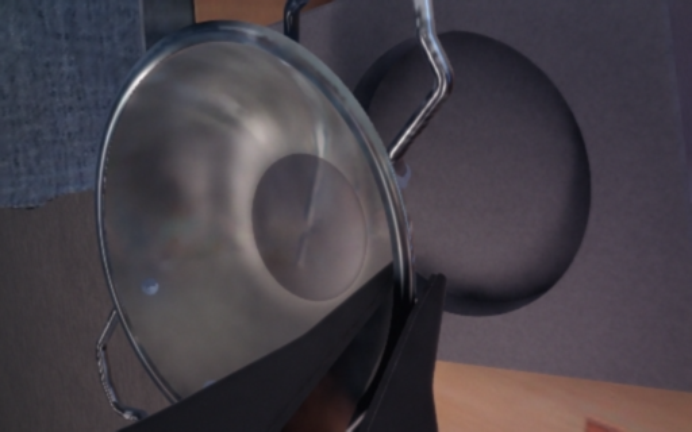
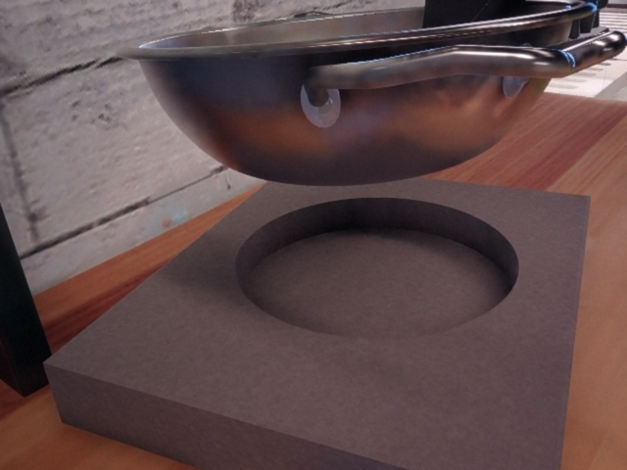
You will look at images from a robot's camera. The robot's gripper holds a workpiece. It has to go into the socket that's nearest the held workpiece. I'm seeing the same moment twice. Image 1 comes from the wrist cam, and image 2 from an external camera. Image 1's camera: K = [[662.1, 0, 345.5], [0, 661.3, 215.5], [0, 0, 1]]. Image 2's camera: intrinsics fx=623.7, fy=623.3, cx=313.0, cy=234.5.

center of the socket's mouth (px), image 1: (447, 179)
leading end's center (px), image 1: (307, 226)
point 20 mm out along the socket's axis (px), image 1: (404, 196)
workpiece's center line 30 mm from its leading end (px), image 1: (219, 251)
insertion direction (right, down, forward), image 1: [0.65, -0.24, 0.72]
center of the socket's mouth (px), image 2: (373, 254)
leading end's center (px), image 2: (356, 158)
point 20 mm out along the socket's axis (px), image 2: (372, 189)
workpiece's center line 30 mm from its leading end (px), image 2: (347, 21)
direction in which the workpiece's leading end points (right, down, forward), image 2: [0.09, 0.93, 0.36]
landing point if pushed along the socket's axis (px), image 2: (359, 291)
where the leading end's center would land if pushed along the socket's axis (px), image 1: (392, 195)

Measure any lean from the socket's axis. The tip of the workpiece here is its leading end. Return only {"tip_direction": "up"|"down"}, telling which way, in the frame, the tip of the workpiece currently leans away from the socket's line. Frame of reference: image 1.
{"tip_direction": "down"}

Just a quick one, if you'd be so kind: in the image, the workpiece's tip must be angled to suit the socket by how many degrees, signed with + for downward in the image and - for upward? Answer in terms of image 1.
-3°

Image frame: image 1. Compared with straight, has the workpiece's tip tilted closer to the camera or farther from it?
Farther from the camera.

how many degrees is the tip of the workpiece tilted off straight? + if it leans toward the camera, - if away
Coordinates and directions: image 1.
-5°

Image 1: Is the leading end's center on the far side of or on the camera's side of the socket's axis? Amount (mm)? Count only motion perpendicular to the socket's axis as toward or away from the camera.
far side, 20.0 mm

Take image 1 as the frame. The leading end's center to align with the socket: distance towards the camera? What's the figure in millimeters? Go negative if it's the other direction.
20.0

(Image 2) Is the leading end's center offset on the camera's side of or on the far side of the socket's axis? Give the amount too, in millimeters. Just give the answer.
camera's side, 19.7 mm

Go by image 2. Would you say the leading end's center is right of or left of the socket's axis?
left
